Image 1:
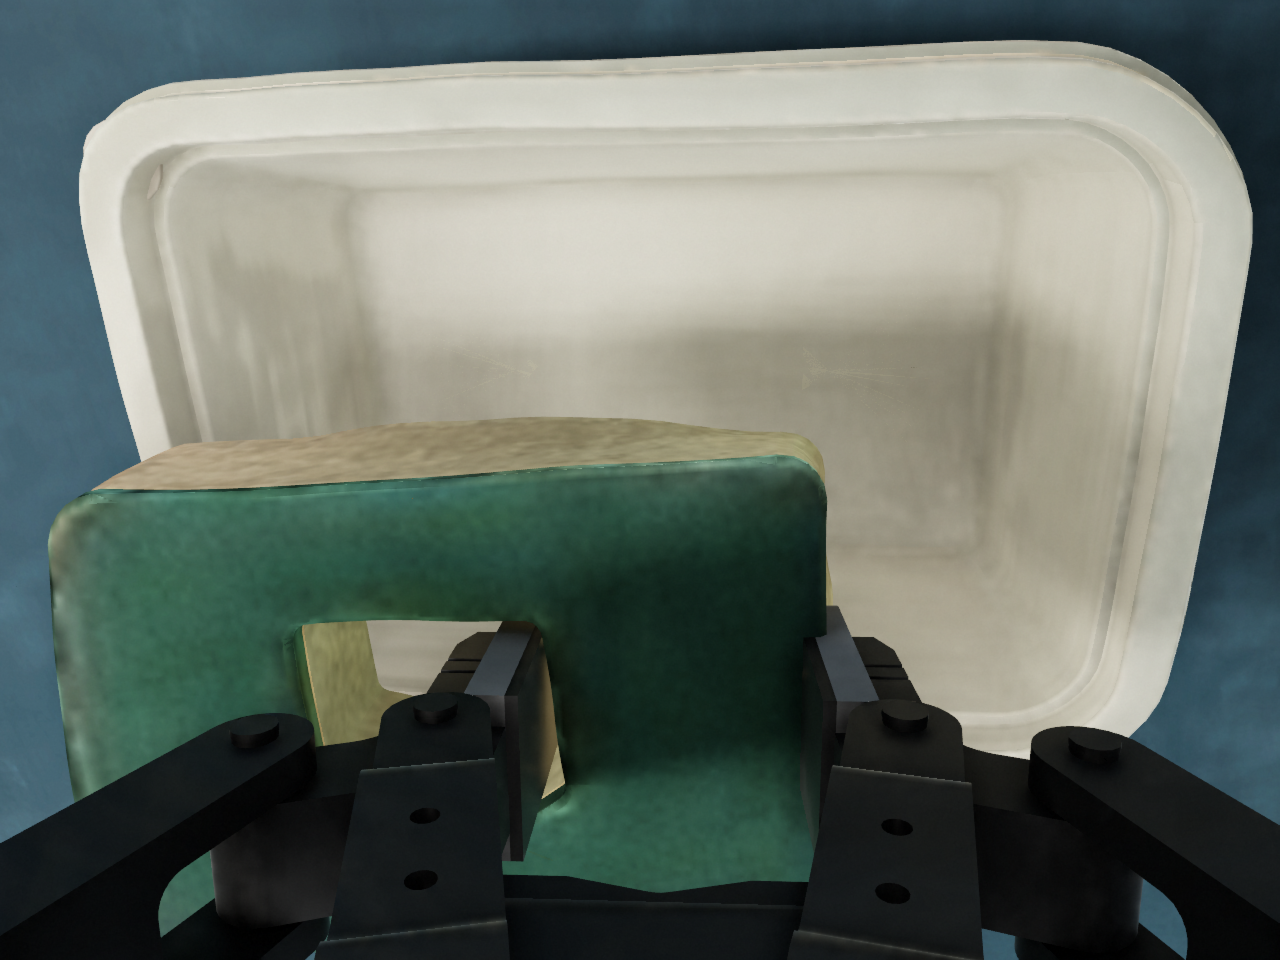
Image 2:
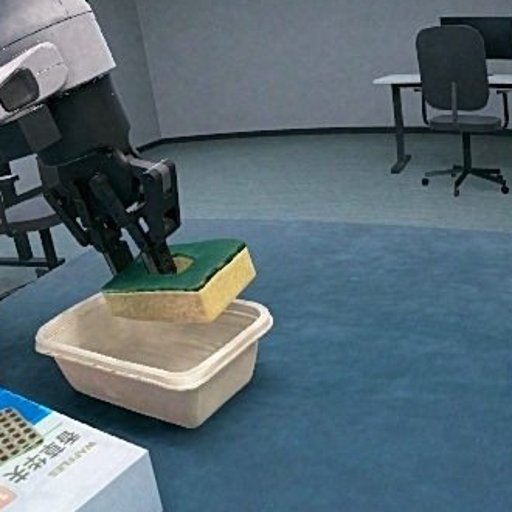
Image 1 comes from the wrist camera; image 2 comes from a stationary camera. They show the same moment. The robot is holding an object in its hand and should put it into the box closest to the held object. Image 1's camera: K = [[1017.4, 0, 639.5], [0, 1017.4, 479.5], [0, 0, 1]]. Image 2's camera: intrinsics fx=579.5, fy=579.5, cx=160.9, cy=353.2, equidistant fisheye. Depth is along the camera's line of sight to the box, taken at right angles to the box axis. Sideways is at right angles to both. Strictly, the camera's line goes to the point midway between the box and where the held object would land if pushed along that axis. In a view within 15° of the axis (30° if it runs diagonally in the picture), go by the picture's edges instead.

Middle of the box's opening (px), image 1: (628, 469)
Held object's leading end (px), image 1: (494, 633)
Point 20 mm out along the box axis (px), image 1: (607, 518)
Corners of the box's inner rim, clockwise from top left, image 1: (100, 138), (1219, 107), (1103, 766), (232, 711)
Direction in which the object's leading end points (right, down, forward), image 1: [0.05, -0.21, 0.98]
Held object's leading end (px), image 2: (180, 296)
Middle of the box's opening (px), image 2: (146, 323)
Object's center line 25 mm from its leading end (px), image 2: (168, 269)
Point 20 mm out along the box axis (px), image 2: (141, 301)
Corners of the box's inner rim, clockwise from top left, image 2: (32, 336), (120, 286), (269, 309), (184, 378)
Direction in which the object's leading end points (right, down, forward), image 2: [0.37, 0.78, 0.50]
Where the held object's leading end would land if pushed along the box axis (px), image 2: (183, 315)
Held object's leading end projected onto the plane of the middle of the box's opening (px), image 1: (520, 584)
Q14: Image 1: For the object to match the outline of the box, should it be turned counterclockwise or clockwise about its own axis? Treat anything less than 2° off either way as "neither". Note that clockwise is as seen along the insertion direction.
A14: neither
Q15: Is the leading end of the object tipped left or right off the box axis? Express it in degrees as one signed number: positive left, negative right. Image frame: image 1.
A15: 0
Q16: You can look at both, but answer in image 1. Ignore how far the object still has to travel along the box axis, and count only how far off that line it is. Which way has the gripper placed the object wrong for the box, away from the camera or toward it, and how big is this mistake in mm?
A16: Away from the camera, 30.1 mm.
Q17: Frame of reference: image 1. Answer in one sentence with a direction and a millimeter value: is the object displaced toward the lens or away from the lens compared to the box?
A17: It is displaced 30.1 mm away from the lens.
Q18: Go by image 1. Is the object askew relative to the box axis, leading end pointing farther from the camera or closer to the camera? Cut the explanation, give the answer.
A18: Farther
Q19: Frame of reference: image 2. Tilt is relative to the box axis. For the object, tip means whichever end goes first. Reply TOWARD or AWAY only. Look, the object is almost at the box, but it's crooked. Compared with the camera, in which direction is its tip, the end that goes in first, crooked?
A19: AWAY
